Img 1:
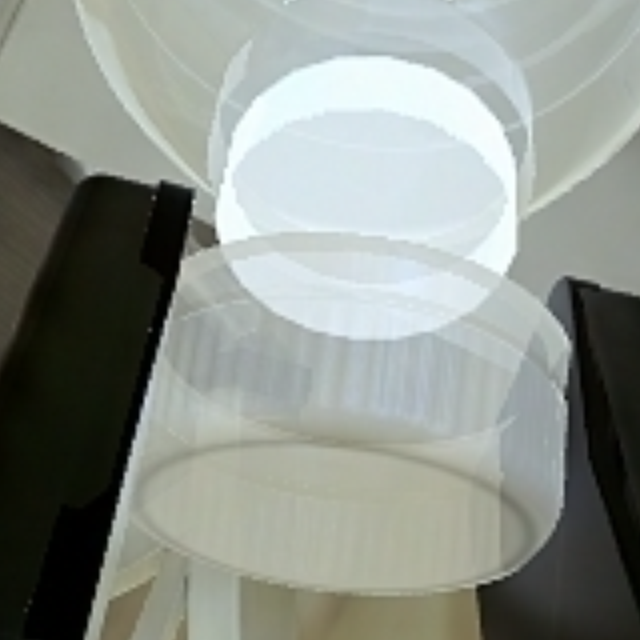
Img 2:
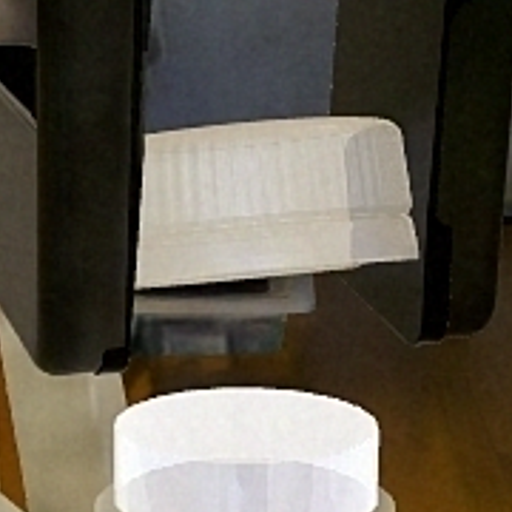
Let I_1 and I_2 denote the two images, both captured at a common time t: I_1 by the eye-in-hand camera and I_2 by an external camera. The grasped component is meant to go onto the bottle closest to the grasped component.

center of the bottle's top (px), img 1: (366, 235)
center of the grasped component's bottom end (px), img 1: (353, 357)
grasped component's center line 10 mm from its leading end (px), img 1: (336, 504)
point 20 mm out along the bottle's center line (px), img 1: (346, 452)
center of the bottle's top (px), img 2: (245, 422)
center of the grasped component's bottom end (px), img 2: (250, 276)
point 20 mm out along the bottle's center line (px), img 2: (247, 184)
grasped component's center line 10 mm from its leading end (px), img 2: (238, 154)
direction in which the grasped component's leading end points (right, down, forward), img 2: [0.09, 1.00, -0.03]
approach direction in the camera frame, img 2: [0.00, 0.98, 0.21]
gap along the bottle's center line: 12 mm
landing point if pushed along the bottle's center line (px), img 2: (248, 423)
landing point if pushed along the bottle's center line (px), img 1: (364, 232)
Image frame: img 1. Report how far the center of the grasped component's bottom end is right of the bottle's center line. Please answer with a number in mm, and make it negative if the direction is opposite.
0
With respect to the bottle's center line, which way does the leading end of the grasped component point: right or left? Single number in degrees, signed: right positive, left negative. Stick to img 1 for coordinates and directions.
1
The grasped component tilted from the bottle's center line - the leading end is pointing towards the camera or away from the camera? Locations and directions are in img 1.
towards
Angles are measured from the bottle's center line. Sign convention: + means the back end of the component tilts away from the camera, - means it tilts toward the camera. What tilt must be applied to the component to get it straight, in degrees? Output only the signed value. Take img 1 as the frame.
-15
